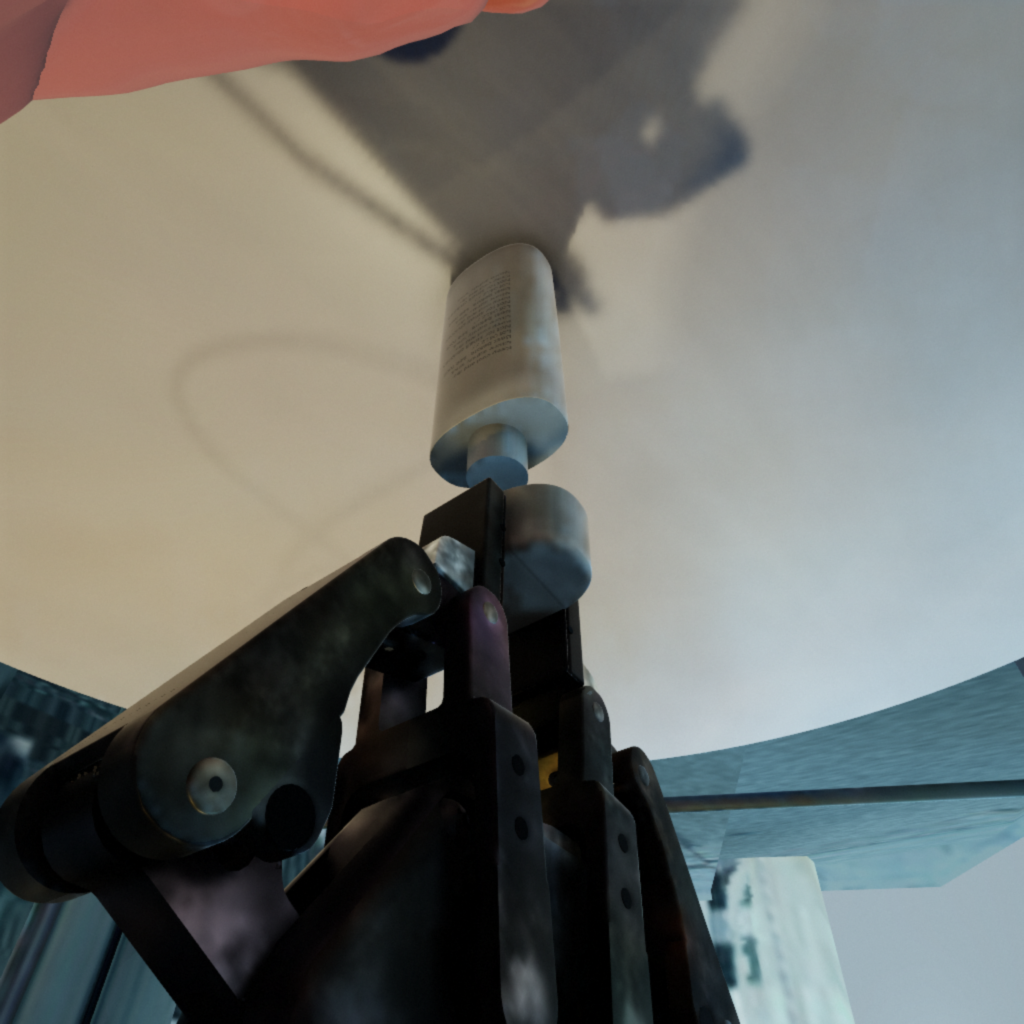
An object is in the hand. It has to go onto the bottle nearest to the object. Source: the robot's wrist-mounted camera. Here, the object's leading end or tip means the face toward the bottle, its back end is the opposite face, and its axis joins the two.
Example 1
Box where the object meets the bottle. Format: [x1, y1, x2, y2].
[380, 330, 660, 610]
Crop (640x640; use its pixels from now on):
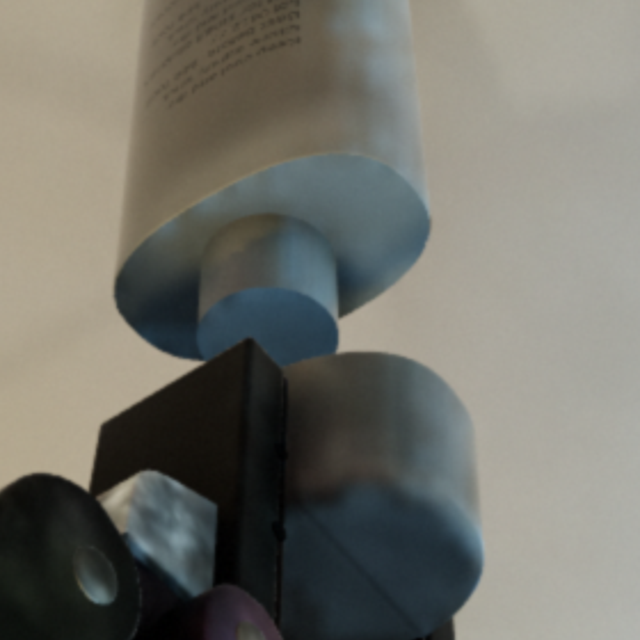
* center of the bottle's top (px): (268, 339)
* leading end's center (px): (286, 475)
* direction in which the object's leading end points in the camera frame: [0.04, -0.64, 0.77]
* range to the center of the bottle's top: 18.6 cm
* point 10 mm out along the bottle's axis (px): (267, 397)
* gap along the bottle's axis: 24.0 mm
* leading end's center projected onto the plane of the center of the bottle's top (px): (284, 328)
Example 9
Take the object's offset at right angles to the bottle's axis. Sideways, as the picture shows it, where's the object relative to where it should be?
Too far right
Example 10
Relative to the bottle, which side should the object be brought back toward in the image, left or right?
Left
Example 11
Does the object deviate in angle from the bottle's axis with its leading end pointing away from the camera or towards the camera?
away
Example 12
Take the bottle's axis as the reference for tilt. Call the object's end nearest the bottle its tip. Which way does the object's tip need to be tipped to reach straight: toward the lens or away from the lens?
Toward the lens, by 8°.
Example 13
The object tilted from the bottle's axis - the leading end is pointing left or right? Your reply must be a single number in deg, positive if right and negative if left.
+3
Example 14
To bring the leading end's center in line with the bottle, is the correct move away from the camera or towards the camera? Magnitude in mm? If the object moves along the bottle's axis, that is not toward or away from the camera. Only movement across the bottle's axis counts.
away, 1.9 mm
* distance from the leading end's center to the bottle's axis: 2.9 mm
